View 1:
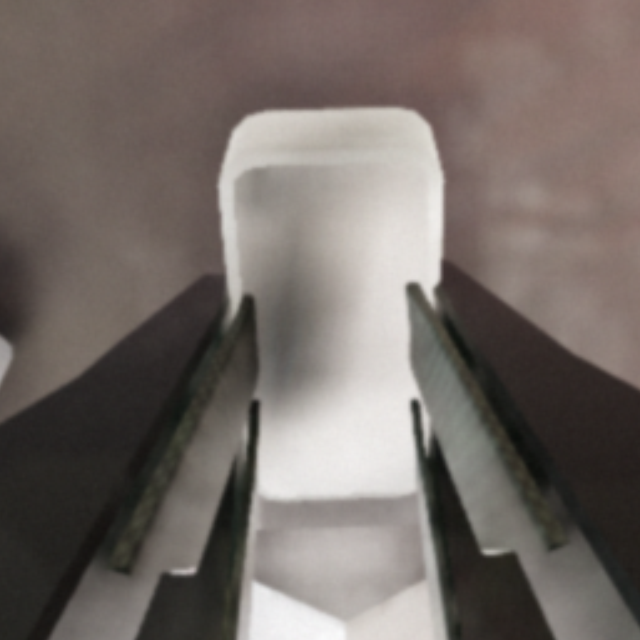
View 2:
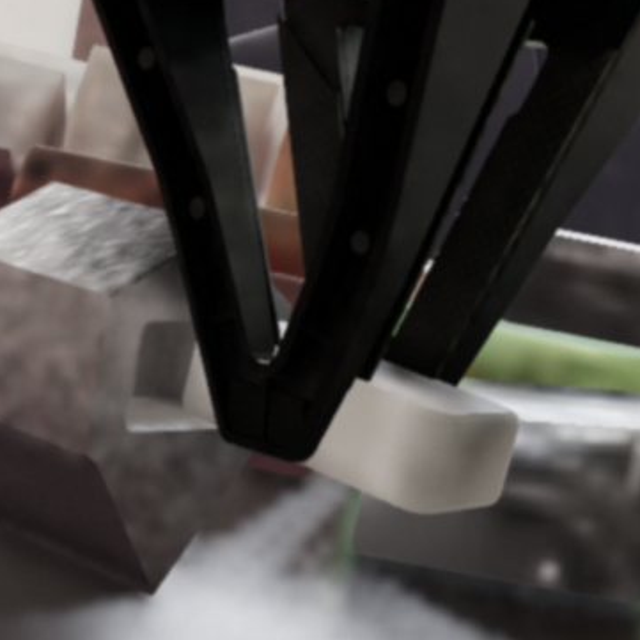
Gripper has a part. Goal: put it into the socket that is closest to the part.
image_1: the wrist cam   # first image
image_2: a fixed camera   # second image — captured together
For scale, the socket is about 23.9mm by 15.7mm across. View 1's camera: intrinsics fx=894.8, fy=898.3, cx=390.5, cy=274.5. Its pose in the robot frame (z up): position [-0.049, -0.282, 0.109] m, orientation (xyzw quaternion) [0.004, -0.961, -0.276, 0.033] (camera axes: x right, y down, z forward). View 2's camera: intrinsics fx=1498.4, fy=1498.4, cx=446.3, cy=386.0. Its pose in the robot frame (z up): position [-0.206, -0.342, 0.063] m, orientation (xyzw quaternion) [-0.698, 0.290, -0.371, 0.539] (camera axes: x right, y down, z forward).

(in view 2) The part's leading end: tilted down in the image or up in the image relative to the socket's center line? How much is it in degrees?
up, 3°
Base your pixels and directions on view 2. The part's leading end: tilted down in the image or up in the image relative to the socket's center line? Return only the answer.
up
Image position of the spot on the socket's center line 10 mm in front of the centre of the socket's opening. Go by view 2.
(246, 394)
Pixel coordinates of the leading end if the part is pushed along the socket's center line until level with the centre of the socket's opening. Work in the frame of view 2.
(200, 351)
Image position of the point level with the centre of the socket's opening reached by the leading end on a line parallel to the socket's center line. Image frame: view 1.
(340, 500)
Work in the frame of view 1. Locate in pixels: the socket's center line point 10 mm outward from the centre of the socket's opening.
(341, 419)
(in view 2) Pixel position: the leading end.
(230, 361)
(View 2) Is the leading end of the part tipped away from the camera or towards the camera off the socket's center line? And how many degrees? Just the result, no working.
towards, 2°
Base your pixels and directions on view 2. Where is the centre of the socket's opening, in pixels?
(194, 376)
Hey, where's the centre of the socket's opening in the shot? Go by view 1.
(341, 479)
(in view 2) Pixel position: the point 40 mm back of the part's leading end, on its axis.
(464, 458)
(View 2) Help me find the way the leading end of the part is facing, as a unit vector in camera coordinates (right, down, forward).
[-0.80, -0.31, 0.51]
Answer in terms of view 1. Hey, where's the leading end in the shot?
(340, 466)
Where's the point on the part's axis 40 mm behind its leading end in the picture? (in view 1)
(329, 149)
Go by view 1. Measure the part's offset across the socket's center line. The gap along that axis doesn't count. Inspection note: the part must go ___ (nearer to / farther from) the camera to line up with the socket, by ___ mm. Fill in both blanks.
Farther from, 4 mm
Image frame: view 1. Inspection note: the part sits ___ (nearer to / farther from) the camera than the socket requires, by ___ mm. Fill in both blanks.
Nearer to, 4 mm
